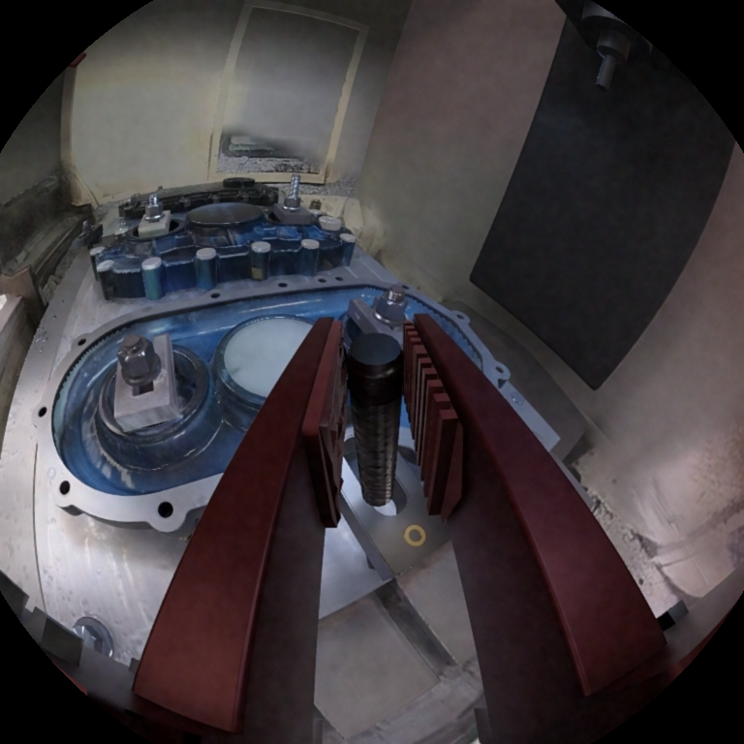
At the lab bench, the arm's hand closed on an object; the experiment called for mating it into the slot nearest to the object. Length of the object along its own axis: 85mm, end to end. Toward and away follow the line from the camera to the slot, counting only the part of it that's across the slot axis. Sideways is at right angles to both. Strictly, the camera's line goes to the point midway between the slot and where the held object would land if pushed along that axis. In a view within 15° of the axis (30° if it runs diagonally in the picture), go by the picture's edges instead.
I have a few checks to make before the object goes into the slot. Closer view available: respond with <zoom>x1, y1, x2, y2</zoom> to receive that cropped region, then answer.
<zoom>290, 410, 560, 680</zoom>
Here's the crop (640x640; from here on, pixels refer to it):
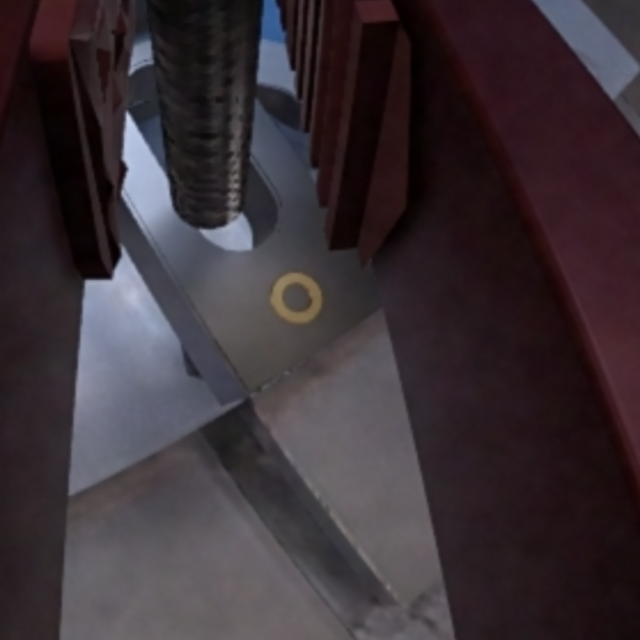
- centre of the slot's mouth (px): (200, 152)
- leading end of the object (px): (208, 195)
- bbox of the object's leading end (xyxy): [171, 162, 246, 229]
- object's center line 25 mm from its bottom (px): (207, 136)
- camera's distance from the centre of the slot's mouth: 15.4 cm
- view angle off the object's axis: 23.3°
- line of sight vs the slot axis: 29.9°
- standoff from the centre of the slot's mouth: 7.6 mm
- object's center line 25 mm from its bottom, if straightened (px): (245, 138)
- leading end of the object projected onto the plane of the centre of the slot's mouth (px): (199, 209)
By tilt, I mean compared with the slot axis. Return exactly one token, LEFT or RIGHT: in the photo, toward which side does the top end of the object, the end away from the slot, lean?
LEFT
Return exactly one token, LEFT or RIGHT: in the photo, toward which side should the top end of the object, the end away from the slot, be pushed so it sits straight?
RIGHT
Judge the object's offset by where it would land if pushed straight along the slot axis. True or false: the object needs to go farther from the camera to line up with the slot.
True
